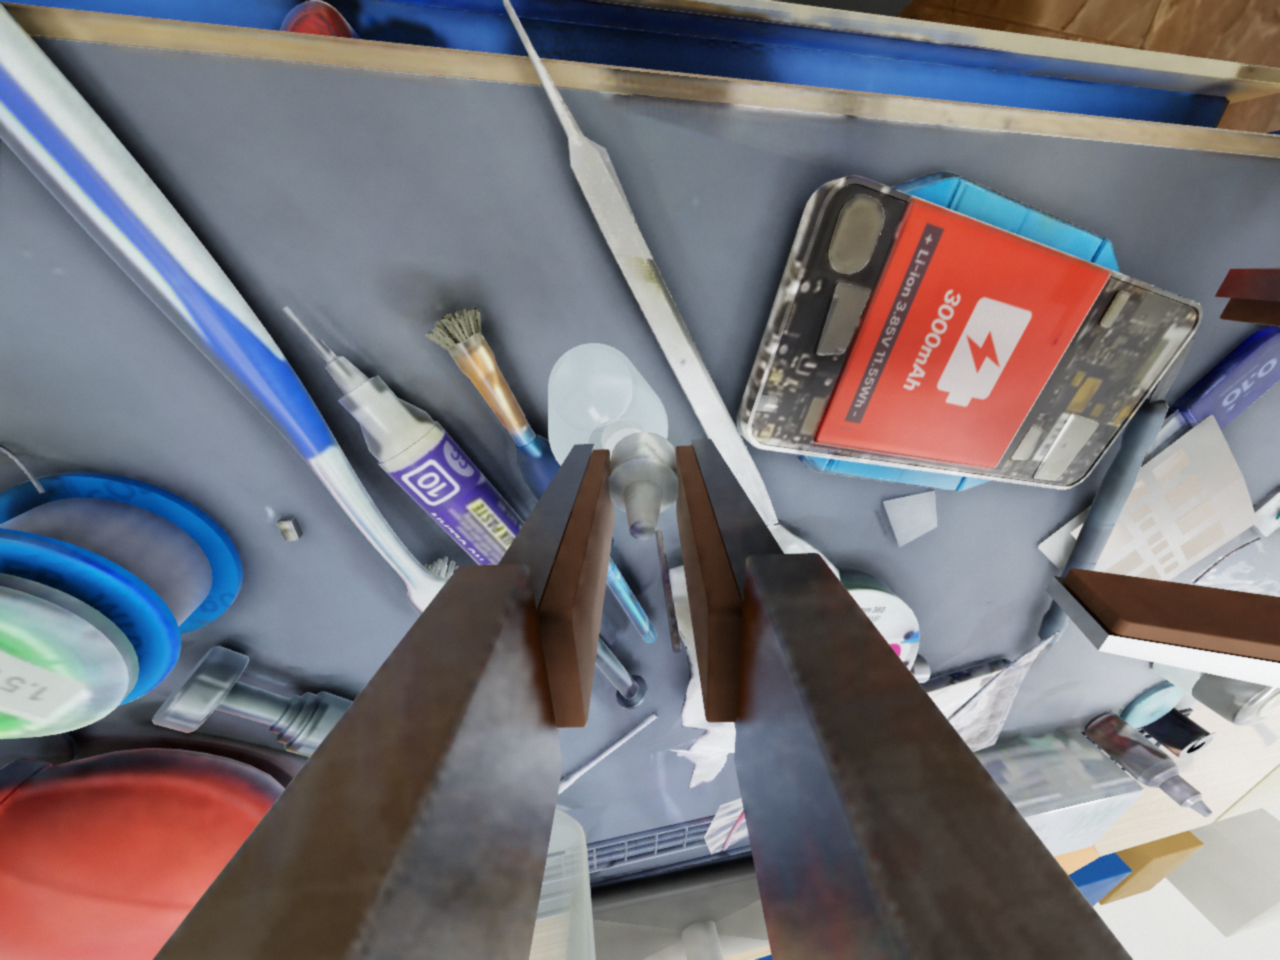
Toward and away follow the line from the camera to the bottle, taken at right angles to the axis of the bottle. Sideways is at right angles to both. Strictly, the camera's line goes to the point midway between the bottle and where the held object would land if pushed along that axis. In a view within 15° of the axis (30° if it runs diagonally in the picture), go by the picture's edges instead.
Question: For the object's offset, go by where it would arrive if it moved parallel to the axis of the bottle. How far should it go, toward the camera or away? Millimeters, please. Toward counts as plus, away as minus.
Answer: +1.2 mm
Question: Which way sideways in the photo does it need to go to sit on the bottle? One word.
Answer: left
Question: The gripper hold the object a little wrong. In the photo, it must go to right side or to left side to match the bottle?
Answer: Left side
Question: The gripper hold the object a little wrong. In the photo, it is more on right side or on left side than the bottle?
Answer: Right side
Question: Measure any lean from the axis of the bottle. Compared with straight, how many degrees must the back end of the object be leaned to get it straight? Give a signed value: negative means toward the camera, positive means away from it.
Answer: -4°
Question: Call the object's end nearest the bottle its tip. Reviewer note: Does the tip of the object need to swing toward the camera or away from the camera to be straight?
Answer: The tip needs to swing 4° away from the camera.
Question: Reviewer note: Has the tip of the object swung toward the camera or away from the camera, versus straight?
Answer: The tip has swung 4° toward the camera.
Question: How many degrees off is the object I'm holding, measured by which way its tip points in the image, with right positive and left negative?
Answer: 15°
